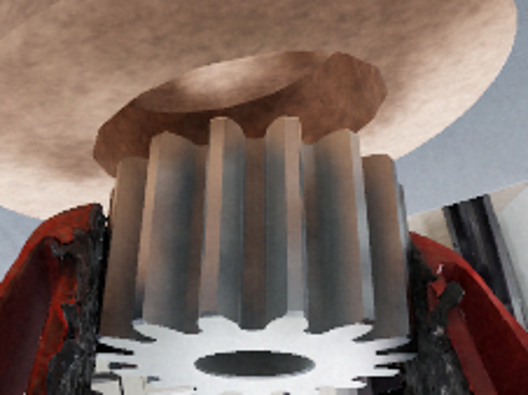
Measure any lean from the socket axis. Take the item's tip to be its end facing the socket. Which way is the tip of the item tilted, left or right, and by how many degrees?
Right, 12 degrees
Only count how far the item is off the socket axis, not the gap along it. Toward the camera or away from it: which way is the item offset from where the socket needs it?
Away
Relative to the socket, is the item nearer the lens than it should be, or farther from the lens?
Farther
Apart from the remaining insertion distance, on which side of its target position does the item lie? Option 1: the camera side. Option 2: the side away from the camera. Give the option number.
2
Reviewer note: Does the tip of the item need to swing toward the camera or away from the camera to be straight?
The tip needs to swing 12° toward the camera.
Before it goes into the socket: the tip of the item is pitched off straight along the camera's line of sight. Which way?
Away from the lens
